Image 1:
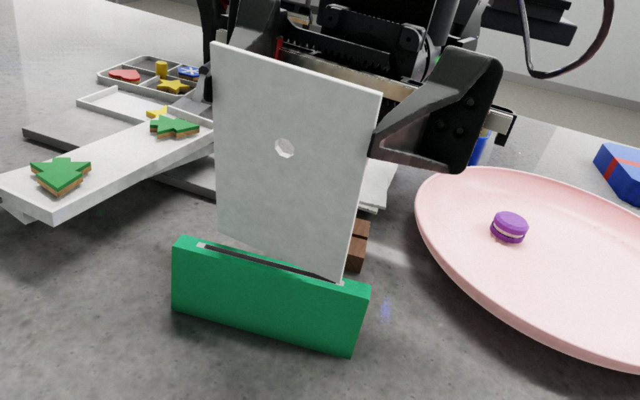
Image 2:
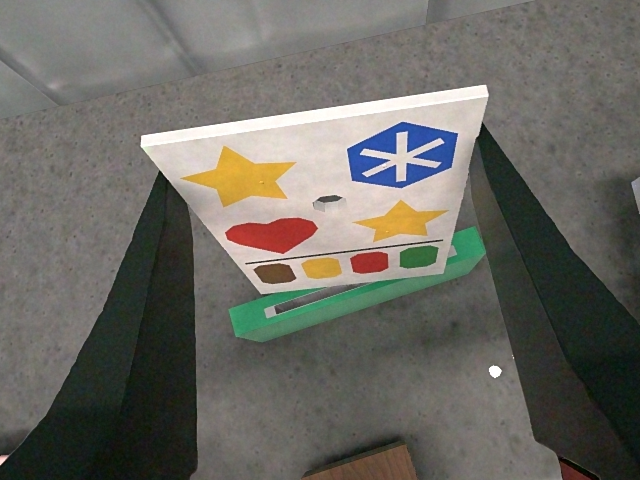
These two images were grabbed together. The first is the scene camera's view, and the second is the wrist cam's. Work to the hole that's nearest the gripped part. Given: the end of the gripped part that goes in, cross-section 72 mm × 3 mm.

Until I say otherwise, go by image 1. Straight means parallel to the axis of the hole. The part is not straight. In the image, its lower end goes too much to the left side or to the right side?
right
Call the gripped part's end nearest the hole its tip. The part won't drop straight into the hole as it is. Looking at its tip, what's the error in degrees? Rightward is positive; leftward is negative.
+3.4°
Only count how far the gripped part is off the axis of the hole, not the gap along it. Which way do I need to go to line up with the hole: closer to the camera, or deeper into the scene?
Deeper into the scene.
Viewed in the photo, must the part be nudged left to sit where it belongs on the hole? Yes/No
Yes
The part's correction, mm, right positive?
-3.2 mm
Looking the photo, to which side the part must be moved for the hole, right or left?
Left
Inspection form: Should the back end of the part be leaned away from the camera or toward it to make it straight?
The back end should be leaned 8.4° away from the camera.
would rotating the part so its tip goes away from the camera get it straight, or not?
no
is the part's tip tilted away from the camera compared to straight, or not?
yes
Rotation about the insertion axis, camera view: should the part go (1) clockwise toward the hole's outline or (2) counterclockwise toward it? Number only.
2
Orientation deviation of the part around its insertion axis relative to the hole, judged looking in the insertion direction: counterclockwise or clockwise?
clockwise
